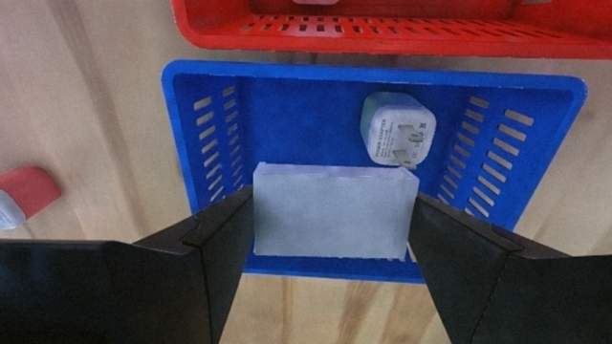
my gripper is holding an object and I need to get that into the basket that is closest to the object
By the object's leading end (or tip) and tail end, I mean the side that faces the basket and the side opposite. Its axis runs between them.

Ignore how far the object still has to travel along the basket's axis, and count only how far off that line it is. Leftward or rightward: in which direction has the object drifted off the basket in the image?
Leftward

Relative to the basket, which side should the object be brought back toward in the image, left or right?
Right

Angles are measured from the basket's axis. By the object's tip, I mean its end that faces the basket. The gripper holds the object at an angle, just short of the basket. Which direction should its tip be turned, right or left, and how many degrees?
Right, 6 degrees

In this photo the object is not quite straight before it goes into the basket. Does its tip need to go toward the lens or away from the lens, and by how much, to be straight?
Toward the lens, 10°

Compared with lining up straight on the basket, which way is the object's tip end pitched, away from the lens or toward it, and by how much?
Away from the lens, 10°

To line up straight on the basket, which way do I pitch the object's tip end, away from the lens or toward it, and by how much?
Toward the lens, 10°

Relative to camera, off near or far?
Near
